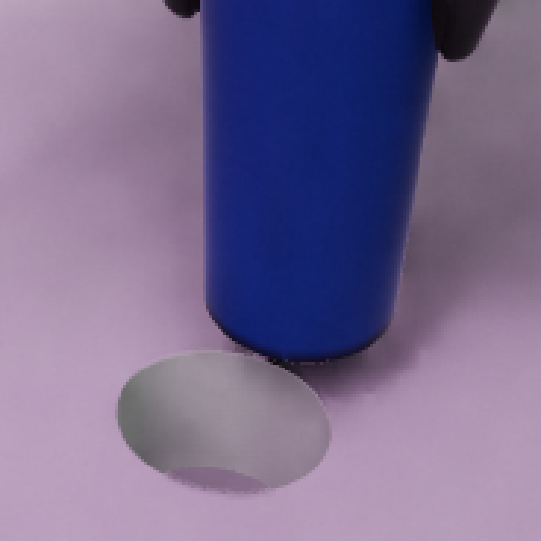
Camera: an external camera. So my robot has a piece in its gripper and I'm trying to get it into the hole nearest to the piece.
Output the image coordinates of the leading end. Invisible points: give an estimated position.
(300, 300)
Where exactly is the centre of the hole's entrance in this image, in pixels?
(225, 416)
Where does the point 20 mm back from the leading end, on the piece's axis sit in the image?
(319, 55)
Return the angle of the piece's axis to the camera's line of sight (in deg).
51 degrees
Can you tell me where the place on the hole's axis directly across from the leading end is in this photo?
(234, 351)
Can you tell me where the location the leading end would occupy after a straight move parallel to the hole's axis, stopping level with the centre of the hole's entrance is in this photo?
(288, 364)
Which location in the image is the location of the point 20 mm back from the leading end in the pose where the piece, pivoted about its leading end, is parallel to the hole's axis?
(345, 44)
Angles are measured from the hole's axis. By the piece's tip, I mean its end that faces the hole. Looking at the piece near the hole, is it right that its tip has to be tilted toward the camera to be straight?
Yes
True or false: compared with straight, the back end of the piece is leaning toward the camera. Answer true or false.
true
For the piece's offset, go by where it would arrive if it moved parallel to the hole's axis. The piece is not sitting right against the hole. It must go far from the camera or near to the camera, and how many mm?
Near to the camera, by 8.2 mm.
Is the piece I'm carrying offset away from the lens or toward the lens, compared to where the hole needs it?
It's offset away from the lens.
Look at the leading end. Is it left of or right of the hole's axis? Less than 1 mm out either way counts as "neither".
right
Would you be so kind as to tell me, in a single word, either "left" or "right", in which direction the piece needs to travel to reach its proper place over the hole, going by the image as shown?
left
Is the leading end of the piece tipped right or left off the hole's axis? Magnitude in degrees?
right, 5 degrees
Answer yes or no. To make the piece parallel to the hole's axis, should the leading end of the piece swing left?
yes
